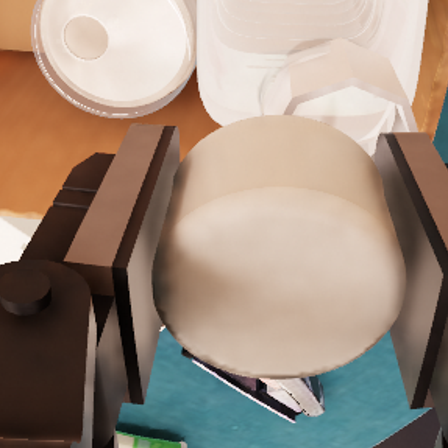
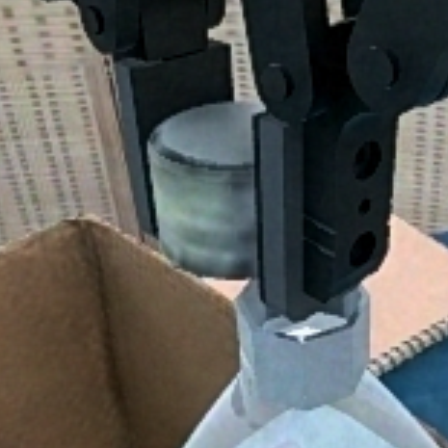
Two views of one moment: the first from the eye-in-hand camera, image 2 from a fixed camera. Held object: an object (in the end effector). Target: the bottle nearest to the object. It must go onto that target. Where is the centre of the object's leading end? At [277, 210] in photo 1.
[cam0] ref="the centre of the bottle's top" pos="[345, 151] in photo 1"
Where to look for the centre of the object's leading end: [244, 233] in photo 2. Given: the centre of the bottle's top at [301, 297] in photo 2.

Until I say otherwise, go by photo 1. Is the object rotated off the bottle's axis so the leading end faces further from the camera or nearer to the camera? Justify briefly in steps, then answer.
Leading end at [277, 210]
20 mm back along its center line: [279, 297]
If it were straight, that would be at [279, 303]
The difference has a component of 6.1 px nearer to the camera
At about 5.58 px/mm, that's 6.1 / 5.58 = 1.1 mm
Its tail end leans asin(1.1 / 20) = 3° that way, so its leading end points further from the camera
Answer: further
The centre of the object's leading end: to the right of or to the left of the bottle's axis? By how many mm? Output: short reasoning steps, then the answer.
Leading end at [277, 210], bottle at [345, 151]
Gap along the axis ≈ 11.8 mm
Pushed straight on, it lands at [276, 168]
Its miss has a component of 70.7 px to the left
Scale that way ≈ 6.09 px/mm
Offset = 70.7 / 6.09 = 11.6 mm
Answer: left, 11.6 mm
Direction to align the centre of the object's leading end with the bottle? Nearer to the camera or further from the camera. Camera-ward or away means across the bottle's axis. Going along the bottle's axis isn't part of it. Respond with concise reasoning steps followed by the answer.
Photo 1: leading end at [277, 210], bottle at [345, 151]
Photo 2: leading end at [244, 233], bottle at [301, 297]
Let g be the gap along the axis, d the offset away from photo 1's camera, and s the offset to the right in photo 1
s ≈ -11.6 mm
In photo 1 it looks 6.8 mm out along the axis: 0.53 g + 0.84 d + 0.09 s = 6.8
In photo 2 it looks 12.8 mm out along the axis: 0.79 g - 0.48 d - 0.38 s = 12.8
Solving: g = 11.8 mm, d = 1.9 mm
Answer: nearer
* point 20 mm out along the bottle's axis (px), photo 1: [361, 224]
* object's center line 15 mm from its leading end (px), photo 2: [239, 162]
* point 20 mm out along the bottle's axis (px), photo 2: [296, 209]
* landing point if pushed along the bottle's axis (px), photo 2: [249, 283]
